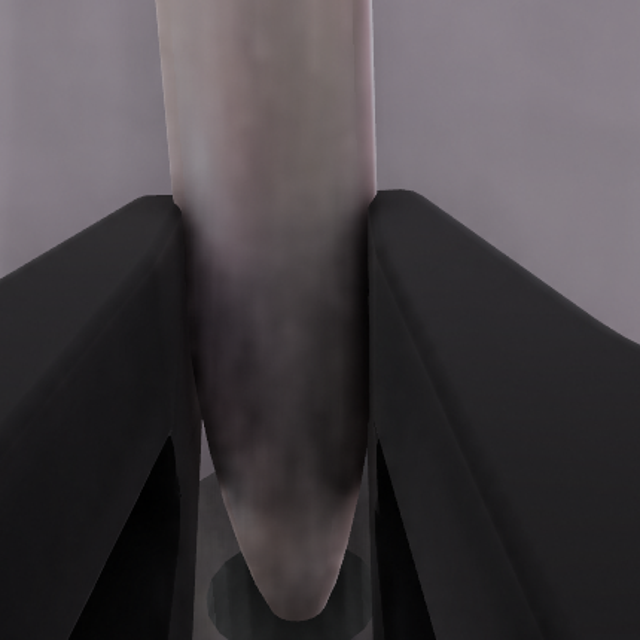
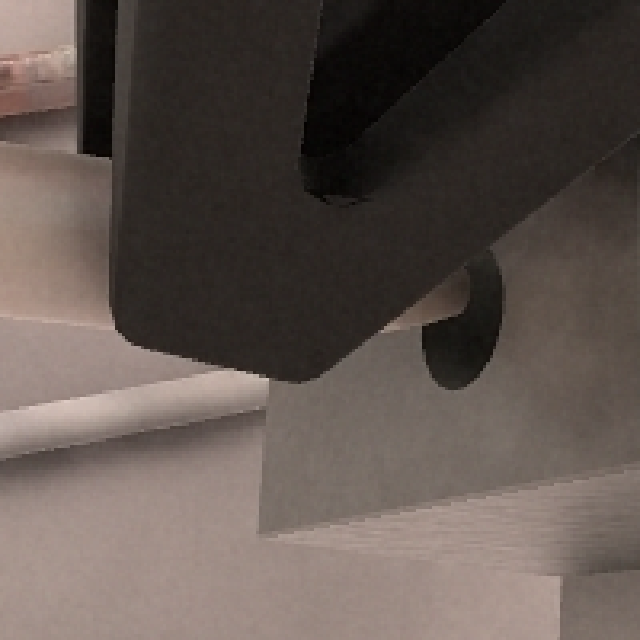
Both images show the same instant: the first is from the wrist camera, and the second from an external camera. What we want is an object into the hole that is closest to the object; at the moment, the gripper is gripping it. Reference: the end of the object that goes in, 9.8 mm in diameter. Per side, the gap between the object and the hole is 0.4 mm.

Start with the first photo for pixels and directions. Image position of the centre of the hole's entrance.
(292, 594)

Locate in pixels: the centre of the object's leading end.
(297, 603)

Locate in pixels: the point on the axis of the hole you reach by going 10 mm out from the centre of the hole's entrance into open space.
(284, 467)

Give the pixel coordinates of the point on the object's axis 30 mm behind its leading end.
(272, 149)

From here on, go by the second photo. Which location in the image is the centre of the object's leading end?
(458, 290)

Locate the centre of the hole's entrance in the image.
(461, 315)

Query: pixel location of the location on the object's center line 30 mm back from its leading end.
(53, 236)

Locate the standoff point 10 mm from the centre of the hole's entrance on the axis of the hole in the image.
(340, 291)

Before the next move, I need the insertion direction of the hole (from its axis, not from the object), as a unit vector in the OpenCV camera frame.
[0.87, 0.23, 0.43]

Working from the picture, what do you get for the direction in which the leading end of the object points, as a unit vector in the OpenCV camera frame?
[0.90, 0.16, 0.41]

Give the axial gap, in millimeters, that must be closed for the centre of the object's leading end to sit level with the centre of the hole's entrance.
1 mm

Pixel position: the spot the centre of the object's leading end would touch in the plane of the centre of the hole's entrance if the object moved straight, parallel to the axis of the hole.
(469, 292)

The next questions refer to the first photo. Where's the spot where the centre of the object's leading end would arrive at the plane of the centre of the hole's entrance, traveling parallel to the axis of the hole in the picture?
(298, 614)

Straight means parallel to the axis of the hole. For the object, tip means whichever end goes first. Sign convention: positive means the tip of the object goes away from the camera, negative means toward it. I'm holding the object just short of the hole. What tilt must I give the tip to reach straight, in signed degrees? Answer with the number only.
4

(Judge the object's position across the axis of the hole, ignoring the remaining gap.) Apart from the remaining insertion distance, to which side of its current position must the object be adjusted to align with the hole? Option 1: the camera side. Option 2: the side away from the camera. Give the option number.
2

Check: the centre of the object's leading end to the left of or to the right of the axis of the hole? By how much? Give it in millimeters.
0 mm

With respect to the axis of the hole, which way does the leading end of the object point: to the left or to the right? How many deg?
0°

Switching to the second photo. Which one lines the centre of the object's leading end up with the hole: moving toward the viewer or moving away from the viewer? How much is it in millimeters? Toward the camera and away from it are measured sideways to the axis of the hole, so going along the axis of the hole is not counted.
0 mm

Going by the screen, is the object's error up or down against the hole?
The error is up on the screen.

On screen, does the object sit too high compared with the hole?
Yes
